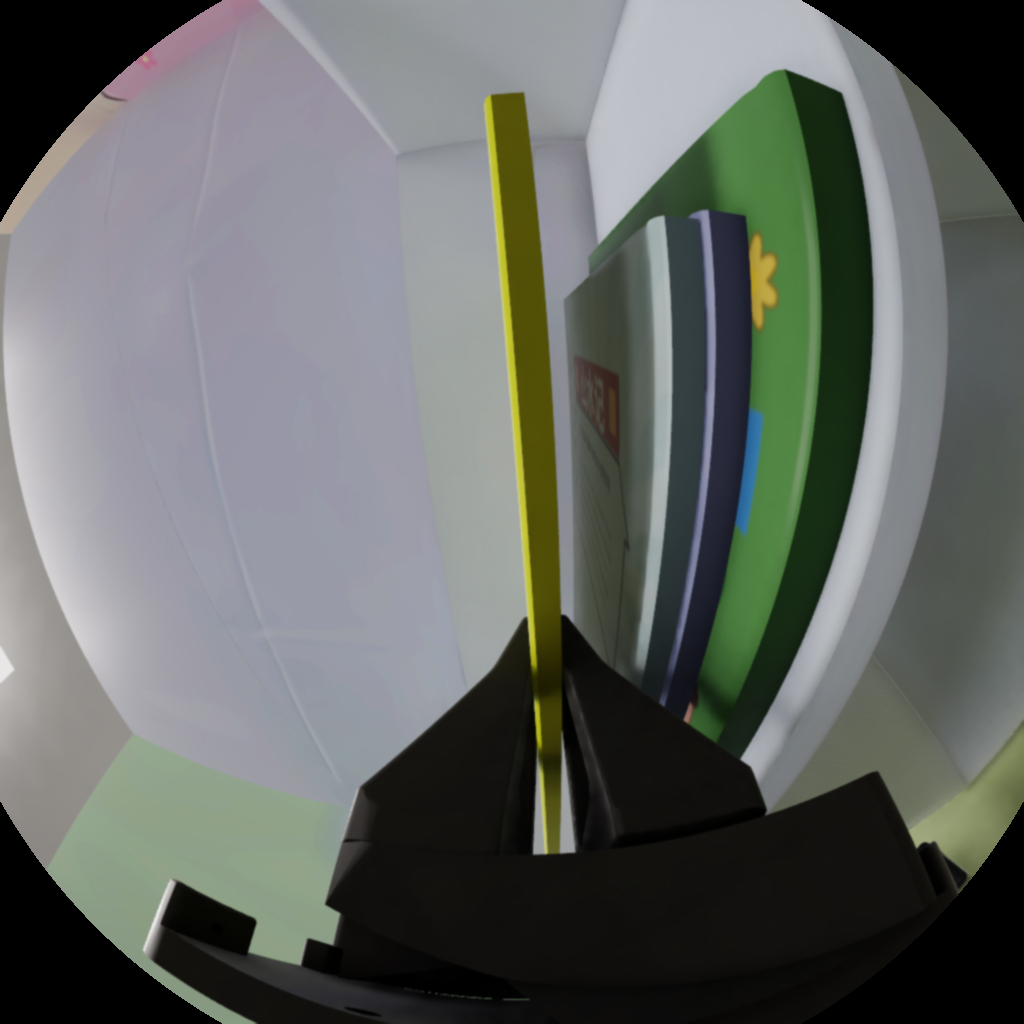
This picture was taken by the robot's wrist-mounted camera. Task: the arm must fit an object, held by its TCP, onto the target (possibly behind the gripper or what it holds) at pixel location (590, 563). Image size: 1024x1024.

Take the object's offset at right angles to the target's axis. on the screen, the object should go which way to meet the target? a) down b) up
a
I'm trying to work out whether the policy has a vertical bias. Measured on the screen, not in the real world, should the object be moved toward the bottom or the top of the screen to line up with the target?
Bottom
